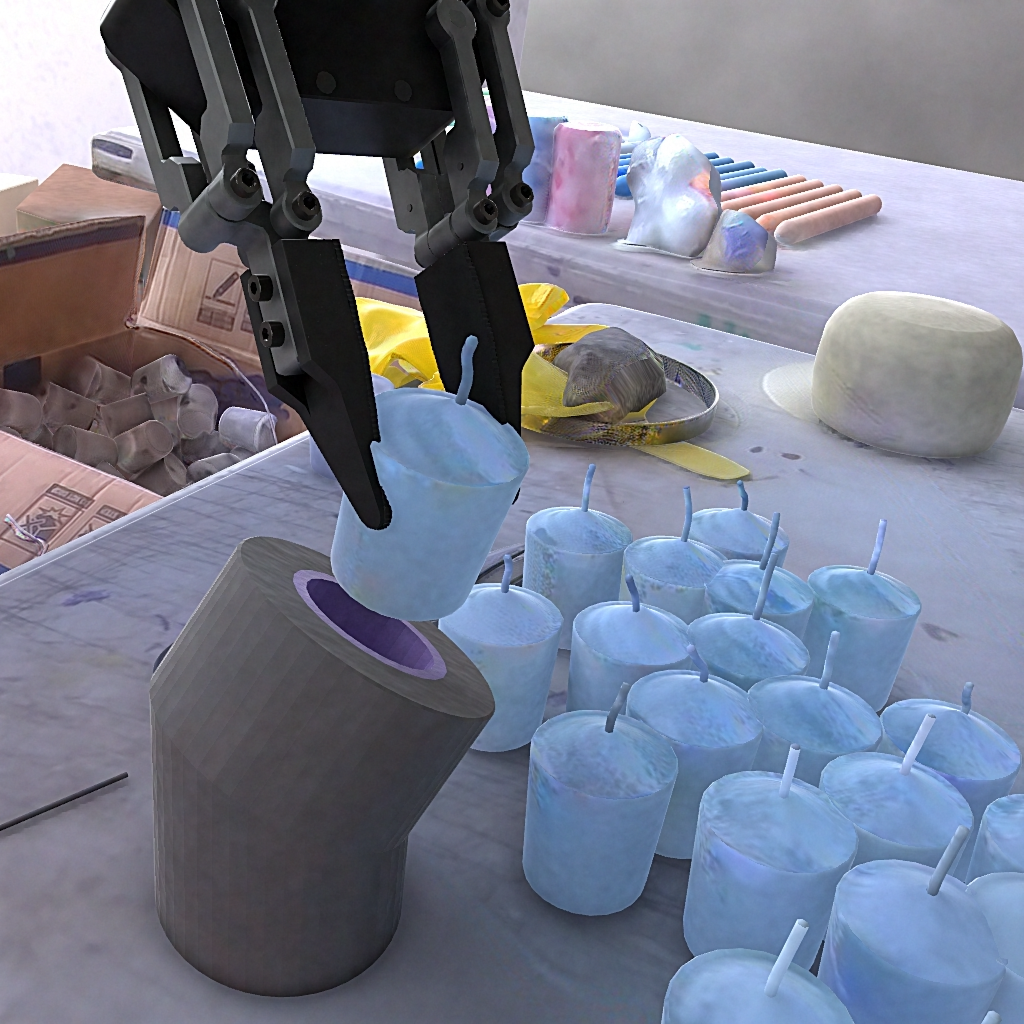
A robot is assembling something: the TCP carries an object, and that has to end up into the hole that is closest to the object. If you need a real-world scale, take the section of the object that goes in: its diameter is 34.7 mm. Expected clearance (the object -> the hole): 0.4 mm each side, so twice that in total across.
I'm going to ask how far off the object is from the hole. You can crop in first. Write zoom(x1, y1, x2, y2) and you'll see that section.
zoom(110, 220, 610, 720)
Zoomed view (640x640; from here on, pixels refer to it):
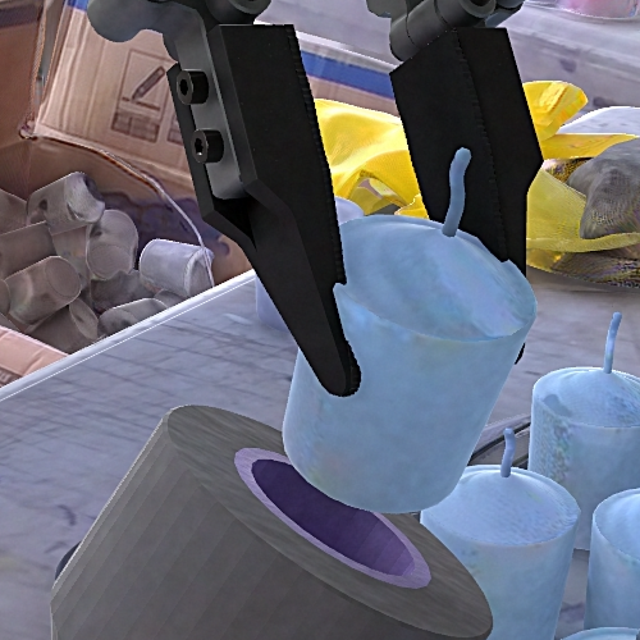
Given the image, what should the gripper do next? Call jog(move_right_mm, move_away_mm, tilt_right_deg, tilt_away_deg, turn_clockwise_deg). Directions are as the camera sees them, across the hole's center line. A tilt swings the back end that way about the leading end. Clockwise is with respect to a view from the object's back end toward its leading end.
jog(0.8, 1.5, 12, 26, 0)
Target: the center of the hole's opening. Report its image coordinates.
(334, 516)
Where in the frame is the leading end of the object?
(370, 456)
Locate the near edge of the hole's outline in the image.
(318, 540)
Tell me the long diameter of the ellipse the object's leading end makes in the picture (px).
182
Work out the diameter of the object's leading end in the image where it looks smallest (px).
112
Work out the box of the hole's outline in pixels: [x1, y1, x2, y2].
[251, 459, 415, 576]
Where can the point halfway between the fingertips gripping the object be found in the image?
(430, 378)
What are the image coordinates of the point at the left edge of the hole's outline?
(253, 461)
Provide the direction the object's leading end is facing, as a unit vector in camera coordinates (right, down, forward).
[-0.30, 0.78, 0.55]
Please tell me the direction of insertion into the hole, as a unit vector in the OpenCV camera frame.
[-0.56, 0.81, 0.13]
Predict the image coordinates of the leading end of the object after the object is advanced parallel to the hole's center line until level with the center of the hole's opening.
(329, 515)
